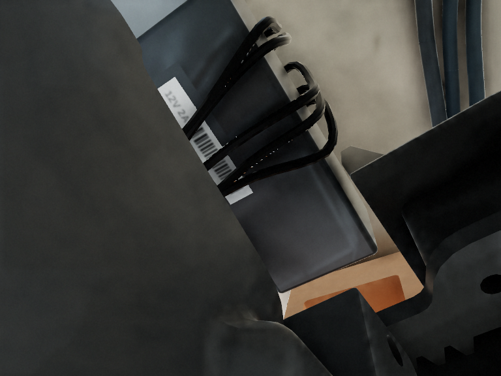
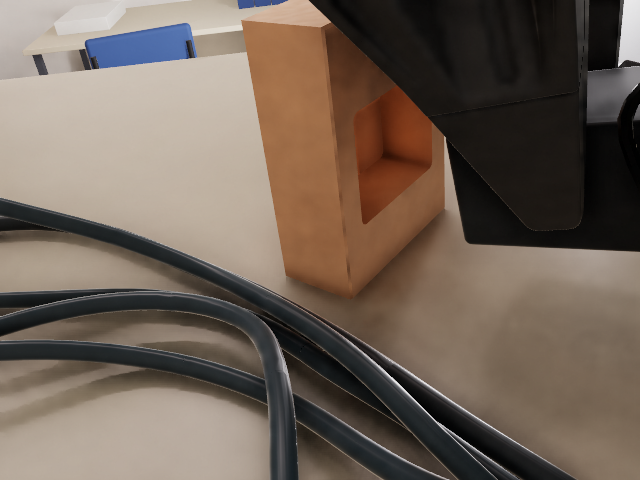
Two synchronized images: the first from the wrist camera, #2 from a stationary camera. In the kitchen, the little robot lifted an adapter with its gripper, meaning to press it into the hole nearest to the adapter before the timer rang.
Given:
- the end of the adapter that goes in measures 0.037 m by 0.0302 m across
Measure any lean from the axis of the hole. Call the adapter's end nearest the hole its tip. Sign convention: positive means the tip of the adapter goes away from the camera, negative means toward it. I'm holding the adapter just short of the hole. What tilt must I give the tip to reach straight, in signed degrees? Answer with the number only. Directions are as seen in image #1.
-9.2
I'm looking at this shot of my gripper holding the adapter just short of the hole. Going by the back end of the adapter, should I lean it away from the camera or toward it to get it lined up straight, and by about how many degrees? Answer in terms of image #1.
Away from the camera, 9.2°
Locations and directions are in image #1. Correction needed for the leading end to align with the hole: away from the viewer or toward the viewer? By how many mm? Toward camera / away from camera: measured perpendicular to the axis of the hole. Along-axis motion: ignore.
0.0 mm
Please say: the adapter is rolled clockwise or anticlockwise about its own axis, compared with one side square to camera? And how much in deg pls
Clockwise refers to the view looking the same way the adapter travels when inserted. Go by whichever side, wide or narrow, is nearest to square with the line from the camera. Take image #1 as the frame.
15.2° clockwise
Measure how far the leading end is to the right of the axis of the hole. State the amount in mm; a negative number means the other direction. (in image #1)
0.3
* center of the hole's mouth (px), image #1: (350, 309)
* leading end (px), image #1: (325, 251)
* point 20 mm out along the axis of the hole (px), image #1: (329, 262)
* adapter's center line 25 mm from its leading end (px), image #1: (290, 196)
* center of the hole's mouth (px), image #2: (397, 143)
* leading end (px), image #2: (478, 160)
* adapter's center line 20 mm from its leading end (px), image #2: (558, 157)
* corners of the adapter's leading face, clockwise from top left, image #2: (492, 79), (507, 179), (463, 246), (441, 135)
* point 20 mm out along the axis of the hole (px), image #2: (463, 156)
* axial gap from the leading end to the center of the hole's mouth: 24.4 mm
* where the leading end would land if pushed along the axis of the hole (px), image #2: (396, 144)
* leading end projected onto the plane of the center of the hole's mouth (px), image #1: (350, 309)
